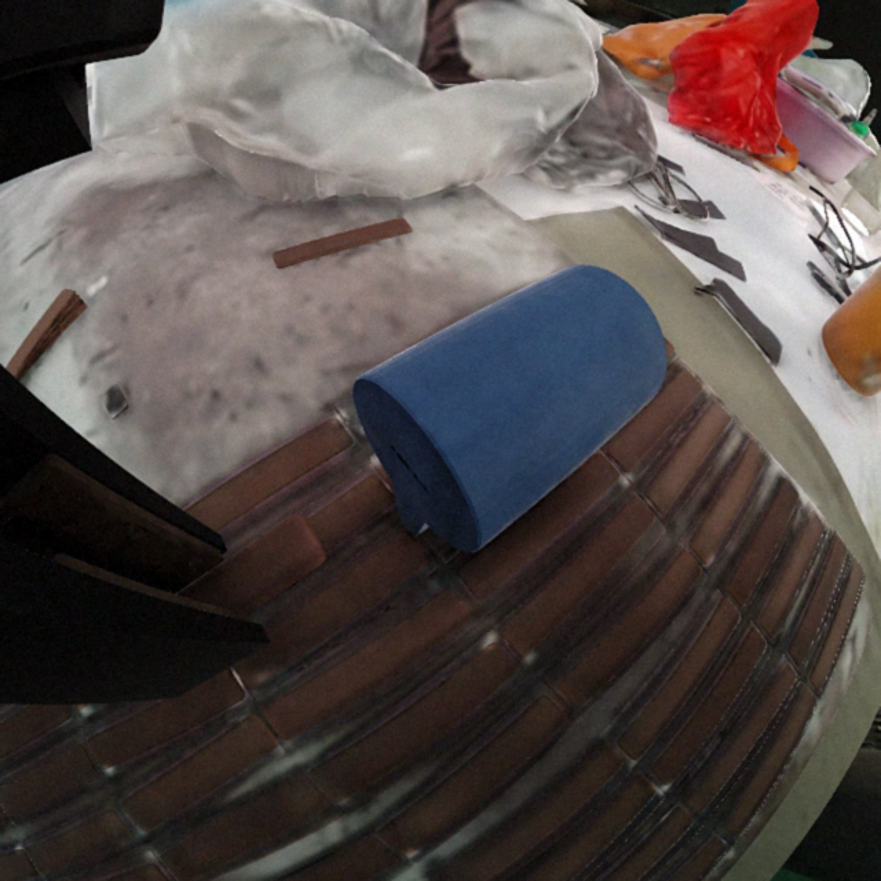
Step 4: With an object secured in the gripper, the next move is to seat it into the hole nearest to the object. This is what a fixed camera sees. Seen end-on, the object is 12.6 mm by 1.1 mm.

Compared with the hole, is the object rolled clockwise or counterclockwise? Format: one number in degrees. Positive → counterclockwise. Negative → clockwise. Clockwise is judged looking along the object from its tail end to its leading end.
11.6

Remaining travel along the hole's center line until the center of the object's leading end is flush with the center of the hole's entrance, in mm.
22.8 mm

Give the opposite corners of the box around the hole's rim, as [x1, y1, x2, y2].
[389, 444, 430, 496]

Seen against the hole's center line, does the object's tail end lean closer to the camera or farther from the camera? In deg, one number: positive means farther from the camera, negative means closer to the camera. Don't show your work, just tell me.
9.0

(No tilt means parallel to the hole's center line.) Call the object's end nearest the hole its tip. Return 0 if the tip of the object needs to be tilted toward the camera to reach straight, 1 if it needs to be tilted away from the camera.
1

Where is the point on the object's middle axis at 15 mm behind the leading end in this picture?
[251, 574]

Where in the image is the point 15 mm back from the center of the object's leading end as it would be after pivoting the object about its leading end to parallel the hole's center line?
[249, 576]

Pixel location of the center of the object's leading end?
[313, 532]

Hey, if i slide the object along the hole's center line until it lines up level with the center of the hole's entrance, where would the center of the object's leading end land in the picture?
[410, 466]
